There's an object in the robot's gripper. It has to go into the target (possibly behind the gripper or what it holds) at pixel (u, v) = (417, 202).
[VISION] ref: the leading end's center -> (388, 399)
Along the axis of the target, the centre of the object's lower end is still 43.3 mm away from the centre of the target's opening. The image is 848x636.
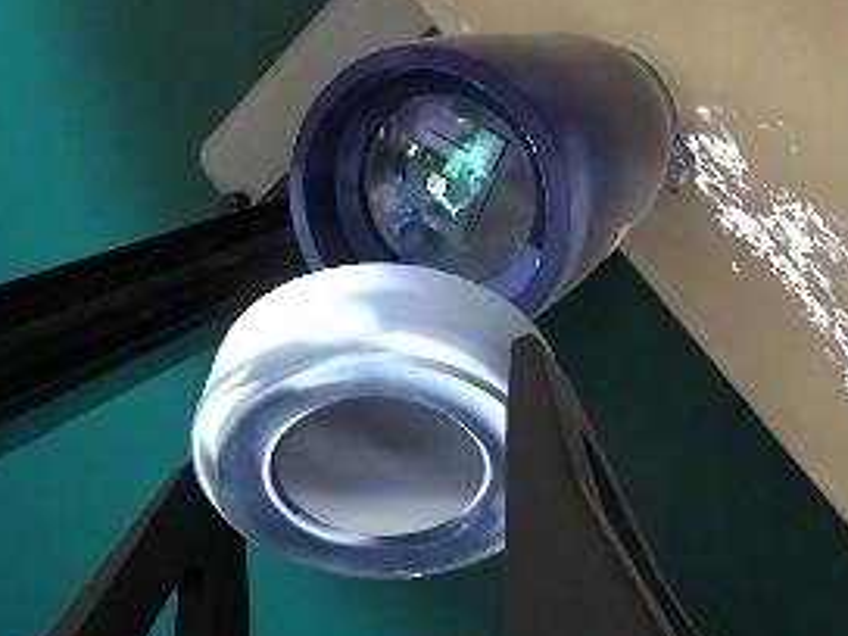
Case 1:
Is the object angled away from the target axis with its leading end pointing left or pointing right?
left
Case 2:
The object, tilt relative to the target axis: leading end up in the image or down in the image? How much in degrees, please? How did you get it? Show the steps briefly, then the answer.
Leading end at (388, 399)
10 mm back along its center line: (383, 447)
If it were straight, that would be at (358, 425)
The difference has a component of 22.0 px down in the image
At about 5.81 px/mm, that's 22.0 / 5.81 = 3.8 mm
Its rear end leans asin(3.8 / 10) = 22° that way, so its leading end points up in the image
So: 22° up
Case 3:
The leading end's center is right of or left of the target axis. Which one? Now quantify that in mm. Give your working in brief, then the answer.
Leading end at (388, 399), target at (417, 202)
Gap along the axis ≈ 43.3 mm
Pushed straight in, it lands at (482, 316)
Its miss has a component of 64.7 px right
Scale that way ≈ 4.04 px/mm
Offset = 64.7 / 4.04 = 16.0 mm
So: 16.0 mm right
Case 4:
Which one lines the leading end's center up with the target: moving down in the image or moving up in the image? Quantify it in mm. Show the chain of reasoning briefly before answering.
Leading end at (388, 399), target at (417, 202)
Gap along the axis ≈ 43.3 mm
Pushed straight in, it lands at (482, 316)
Its miss has a component of 106.8 px down in the image
Scale that way ≈ 4.29 px/mm
Offset = 106.8 / 4.29 = 24.9 mm
So: 24.9 mm up
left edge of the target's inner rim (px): (303, 192)
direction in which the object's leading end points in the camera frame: [-0.02, -0.49, 0.87]
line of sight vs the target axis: 29°
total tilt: 32°
